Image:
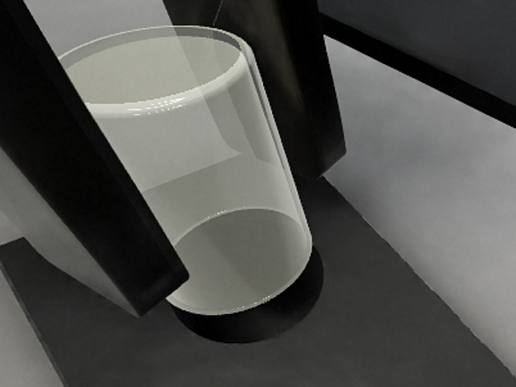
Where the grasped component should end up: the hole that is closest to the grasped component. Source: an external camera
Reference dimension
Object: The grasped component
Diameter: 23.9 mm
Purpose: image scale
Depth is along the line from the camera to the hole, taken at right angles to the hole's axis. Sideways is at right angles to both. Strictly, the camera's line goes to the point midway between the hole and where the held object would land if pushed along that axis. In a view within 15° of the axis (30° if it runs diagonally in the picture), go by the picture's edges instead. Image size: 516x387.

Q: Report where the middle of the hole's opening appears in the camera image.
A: (249, 275)
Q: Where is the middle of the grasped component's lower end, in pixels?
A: (238, 254)
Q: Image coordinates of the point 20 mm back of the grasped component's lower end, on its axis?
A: (192, 155)
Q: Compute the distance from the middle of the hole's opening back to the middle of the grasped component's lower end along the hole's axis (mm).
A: 4.8
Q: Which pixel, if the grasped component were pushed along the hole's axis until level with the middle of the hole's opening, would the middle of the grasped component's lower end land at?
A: (241, 269)
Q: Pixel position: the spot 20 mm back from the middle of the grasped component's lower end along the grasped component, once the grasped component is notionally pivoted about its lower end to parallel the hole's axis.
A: (218, 171)
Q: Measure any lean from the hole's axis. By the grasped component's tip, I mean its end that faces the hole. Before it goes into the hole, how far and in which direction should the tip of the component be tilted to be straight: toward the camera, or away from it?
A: 11.5° away from the camera
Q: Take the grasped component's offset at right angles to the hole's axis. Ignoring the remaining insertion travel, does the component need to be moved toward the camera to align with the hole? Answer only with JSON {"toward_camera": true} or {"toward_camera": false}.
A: {"toward_camera": true}
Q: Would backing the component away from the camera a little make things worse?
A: Yes
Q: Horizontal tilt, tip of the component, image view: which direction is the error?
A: Right
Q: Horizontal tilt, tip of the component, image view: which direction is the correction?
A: Left
